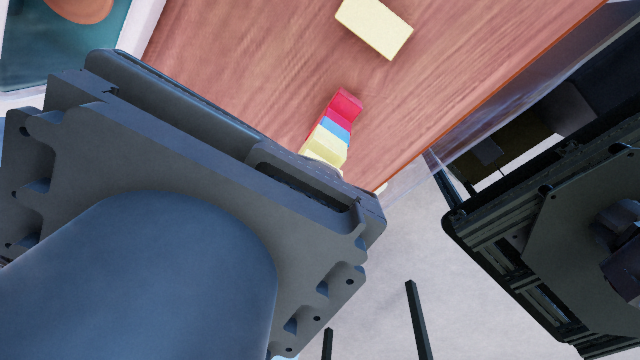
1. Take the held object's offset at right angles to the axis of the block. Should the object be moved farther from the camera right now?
No
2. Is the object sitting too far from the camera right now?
Yes
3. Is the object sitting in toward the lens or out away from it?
out
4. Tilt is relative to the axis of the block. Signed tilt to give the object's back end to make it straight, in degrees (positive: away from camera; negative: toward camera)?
+6°
